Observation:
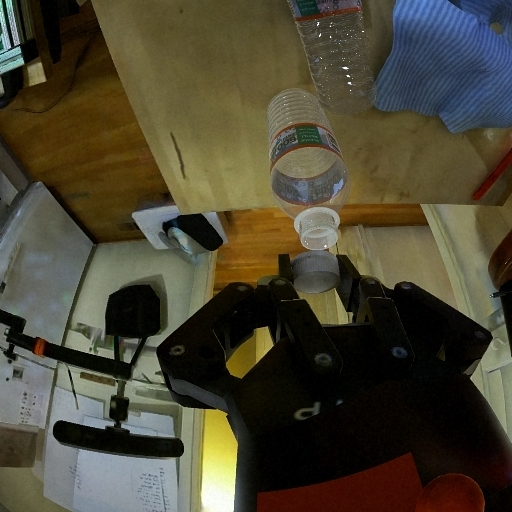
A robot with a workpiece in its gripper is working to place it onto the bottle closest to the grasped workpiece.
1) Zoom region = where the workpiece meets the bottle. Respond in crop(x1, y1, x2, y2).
crop(260, 200, 360, 300)
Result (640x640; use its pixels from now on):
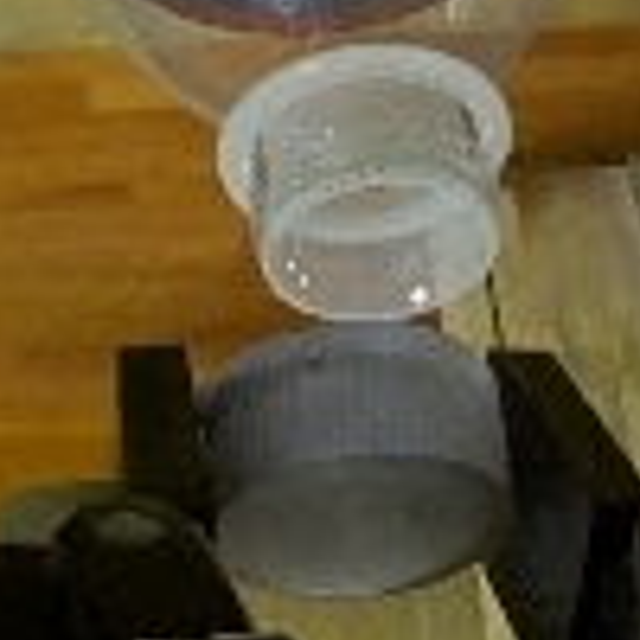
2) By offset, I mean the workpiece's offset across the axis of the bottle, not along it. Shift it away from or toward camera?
Toward
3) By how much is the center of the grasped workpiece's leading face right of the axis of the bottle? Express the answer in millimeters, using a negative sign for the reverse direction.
-5.6
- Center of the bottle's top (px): [381, 254]
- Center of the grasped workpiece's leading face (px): [344, 405]
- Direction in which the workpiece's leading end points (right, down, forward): [0.02, -0.82, 0.56]
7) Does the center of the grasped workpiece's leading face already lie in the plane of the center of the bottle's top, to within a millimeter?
No
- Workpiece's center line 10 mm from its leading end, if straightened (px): [354, 494]
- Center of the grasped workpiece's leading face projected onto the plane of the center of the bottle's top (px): [329, 273]
